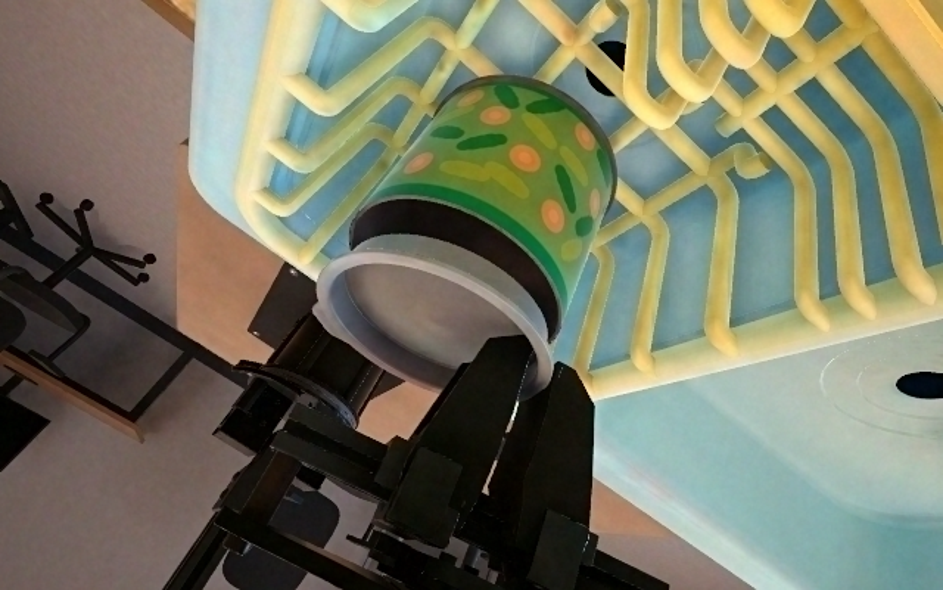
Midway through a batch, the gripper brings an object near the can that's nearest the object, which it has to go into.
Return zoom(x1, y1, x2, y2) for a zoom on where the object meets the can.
zoom(320, 110, 670, 460)
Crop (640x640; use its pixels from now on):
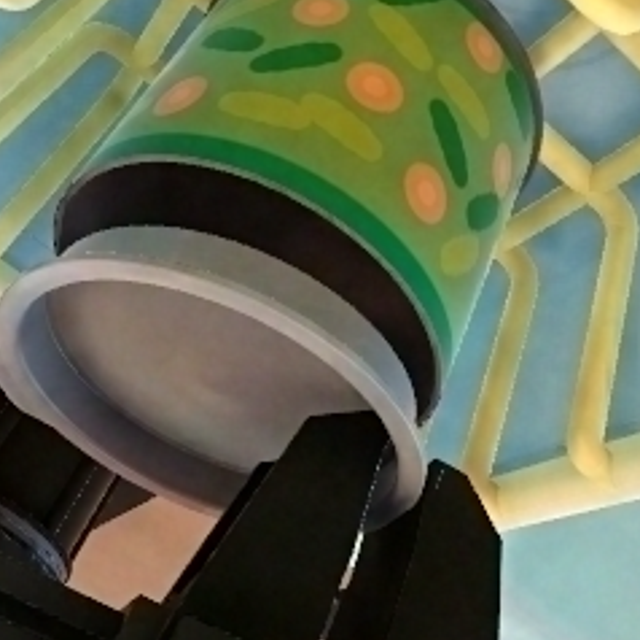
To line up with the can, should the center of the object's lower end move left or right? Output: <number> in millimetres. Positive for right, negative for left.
-1.5
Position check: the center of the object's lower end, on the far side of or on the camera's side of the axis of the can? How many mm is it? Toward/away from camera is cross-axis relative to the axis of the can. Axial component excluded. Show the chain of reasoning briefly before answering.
Leading end at [226, 366], can at [239, 323]
Gap along the axis ≈ 5.3 mm
Pushed straight in, it lands at [241, 340]
Its miss has a component of 13.4 px away from the camera
Scale that way ≈ 3.53 px/mm
Offset = 13.4 / 3.53 = 3.8 mm
Answer: far side, 3.8 mm
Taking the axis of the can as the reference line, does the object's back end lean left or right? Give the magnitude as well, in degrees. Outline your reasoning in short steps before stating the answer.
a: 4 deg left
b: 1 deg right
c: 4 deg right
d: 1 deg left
Leading end at [226, 366]
10 mm back along its center line: [201, 420]
If it were straight, that would be at [197, 418]
The difference has a component of 4.8 px right
At about 6.88 px/mm, that's 4.8 / 6.88 = 0.7 mm
Its back end leans asin(0.7 / 10) = 4° that way, so its leading end points left
Answer: c
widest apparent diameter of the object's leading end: 393 px
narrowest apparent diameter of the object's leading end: 205 px
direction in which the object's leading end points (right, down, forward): [0.33, -0.76, 0.56]
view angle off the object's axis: 59 deg
